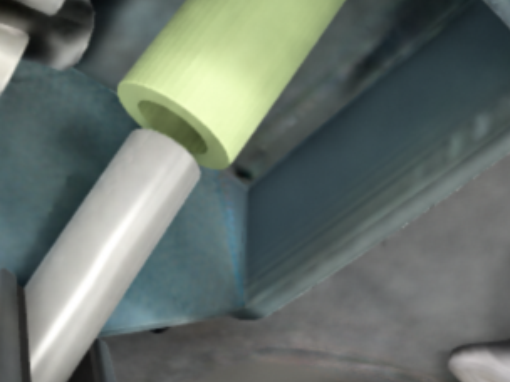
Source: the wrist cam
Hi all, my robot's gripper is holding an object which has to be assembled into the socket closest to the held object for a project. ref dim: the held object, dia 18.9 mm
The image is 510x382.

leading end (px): (167, 152)
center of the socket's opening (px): (172, 127)
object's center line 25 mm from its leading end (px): (108, 239)
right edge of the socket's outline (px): (206, 152)
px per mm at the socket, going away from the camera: 1.3
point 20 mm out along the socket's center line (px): (123, 193)
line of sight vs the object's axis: 67.8°
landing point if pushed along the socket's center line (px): (182, 132)
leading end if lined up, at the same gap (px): (157, 147)

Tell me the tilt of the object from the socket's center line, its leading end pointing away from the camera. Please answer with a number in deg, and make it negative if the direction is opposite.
+6.2

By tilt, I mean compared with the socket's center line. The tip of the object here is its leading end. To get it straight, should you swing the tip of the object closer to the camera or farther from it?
closer

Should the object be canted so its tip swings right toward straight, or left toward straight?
Right

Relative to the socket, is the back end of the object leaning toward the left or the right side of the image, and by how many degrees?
Toward the right side, 2.1 degrees

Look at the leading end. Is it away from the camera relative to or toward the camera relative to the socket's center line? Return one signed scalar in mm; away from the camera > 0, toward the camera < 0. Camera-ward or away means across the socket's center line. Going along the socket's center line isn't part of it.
-1.7
